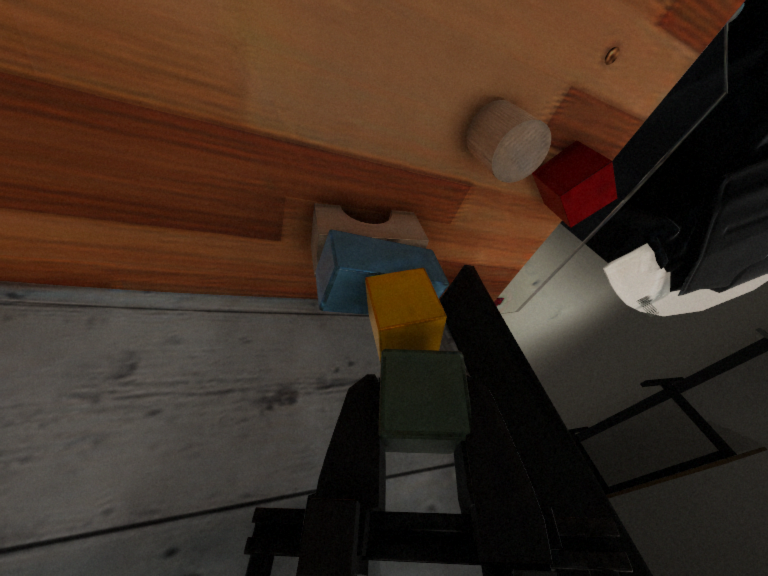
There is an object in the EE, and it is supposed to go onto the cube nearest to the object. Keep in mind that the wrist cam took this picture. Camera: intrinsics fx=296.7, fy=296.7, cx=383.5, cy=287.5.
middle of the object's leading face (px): [417, 365]
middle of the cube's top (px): [412, 342]
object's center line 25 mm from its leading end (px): [420, 434]
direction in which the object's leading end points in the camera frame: [0.03, -0.80, 0.60]
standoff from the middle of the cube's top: 11.1 mm
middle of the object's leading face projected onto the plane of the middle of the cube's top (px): [409, 341]
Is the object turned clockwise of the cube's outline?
Yes.
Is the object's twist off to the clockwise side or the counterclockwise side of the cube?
clockwise
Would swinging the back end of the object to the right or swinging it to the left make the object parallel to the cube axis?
right
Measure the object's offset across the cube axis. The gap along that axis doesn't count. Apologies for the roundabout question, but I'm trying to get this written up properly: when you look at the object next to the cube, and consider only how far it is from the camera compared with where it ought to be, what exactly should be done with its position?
Move it farther from the camera
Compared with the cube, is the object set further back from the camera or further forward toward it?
Further forward
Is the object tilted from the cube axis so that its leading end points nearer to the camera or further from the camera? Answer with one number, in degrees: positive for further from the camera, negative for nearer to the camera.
-2
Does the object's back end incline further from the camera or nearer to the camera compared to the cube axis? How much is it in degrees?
further, 2°
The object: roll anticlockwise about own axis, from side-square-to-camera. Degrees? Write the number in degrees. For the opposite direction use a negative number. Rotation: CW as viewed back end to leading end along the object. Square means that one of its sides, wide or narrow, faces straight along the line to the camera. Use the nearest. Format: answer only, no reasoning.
-8
